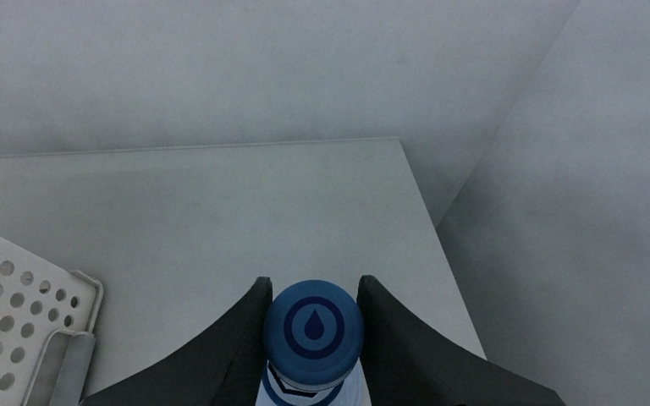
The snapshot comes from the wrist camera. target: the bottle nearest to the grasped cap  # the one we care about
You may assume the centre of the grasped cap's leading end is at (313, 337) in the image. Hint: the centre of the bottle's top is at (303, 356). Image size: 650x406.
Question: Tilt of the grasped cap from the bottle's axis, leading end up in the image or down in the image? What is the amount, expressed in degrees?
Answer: Down, 0.6°
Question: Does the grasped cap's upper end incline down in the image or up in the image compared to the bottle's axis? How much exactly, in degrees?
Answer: Up, 0.6°
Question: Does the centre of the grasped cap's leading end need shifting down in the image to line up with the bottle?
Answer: Yes
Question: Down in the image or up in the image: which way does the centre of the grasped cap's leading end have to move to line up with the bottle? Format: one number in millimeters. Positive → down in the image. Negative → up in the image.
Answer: 3.6
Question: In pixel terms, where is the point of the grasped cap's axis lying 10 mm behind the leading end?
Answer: (314, 329)
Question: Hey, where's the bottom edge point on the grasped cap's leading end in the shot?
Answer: (312, 392)
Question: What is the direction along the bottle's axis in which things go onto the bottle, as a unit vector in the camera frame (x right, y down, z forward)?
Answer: [-0.05, 0.60, 0.80]
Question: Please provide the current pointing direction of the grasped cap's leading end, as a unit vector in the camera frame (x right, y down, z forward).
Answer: [-0.05, 0.61, 0.79]
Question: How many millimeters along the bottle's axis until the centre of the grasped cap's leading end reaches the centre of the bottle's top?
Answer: Hard to tell when looking along the axis: about 0 to 13 mm. A look from the side would settle it.
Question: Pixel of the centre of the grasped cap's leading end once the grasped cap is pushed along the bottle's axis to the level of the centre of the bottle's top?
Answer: (312, 345)
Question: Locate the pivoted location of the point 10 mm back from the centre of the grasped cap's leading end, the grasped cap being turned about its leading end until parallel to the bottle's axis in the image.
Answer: (314, 329)
